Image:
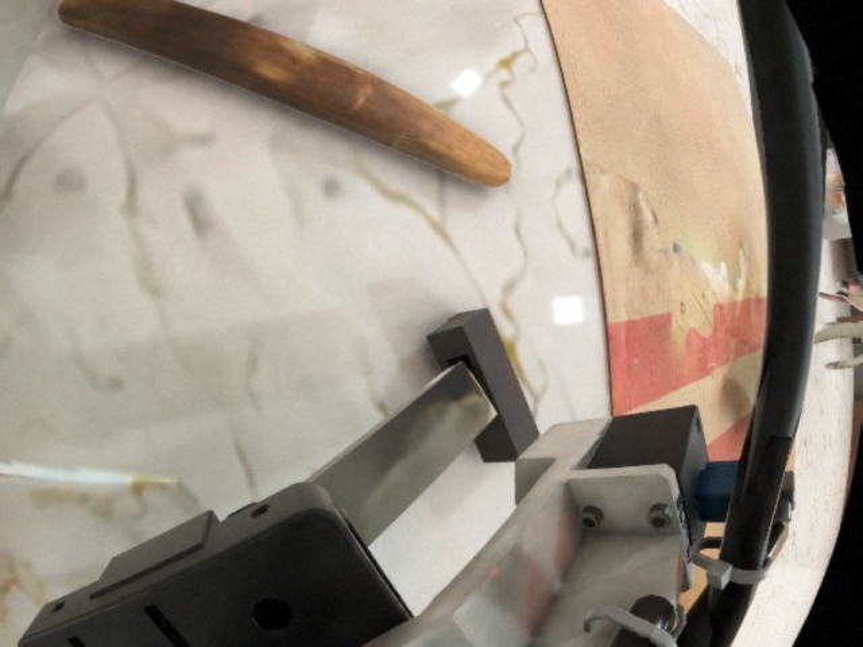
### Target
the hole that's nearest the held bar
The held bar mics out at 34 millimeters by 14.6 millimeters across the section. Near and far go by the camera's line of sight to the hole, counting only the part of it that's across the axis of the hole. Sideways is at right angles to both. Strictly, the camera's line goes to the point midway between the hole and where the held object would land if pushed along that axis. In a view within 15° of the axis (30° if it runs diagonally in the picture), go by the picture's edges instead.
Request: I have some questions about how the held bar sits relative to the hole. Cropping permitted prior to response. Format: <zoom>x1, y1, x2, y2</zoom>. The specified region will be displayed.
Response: <zoom>290, 280, 590, 580</zoom>
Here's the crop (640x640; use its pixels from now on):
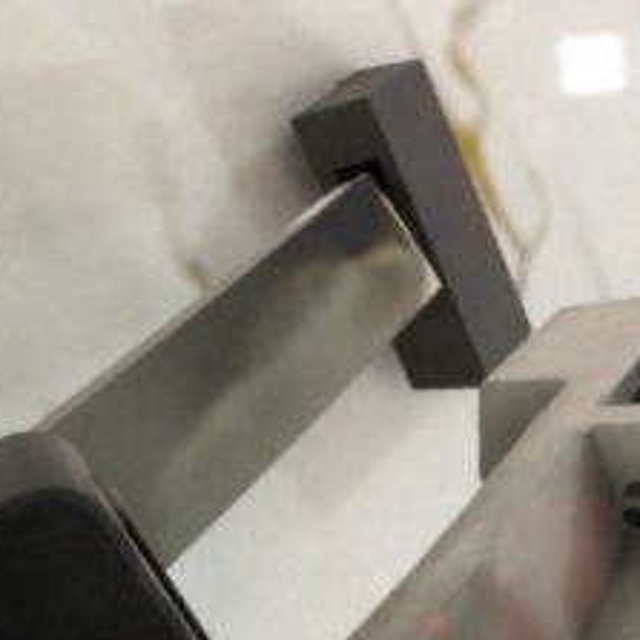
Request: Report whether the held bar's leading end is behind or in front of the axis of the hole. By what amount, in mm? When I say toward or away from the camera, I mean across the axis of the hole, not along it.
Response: 11 mm in front
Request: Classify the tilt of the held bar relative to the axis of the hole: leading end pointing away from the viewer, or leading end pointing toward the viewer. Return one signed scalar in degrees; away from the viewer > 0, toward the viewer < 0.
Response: -1
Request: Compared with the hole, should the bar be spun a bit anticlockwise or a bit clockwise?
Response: clockwise
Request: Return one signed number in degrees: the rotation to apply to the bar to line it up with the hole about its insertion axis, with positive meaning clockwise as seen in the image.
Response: 11
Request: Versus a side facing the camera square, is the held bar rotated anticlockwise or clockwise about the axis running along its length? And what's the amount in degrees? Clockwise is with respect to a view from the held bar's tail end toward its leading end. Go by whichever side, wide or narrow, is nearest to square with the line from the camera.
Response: 15° clockwise
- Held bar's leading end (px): (387,237)
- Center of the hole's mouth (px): (380,221)
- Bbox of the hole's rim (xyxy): [333, 158, 427, 280]
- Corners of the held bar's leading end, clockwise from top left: (332,190), (370,170), (442,285), (402,299)
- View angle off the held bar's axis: 45°
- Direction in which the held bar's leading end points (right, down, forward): [0.58, -0.37, 0.72]
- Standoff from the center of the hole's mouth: 14 mm
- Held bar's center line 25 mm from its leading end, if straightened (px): (333,288)
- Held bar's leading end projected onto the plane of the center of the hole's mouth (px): (413,211)
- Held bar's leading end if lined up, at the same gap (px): (353,246)
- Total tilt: 1°
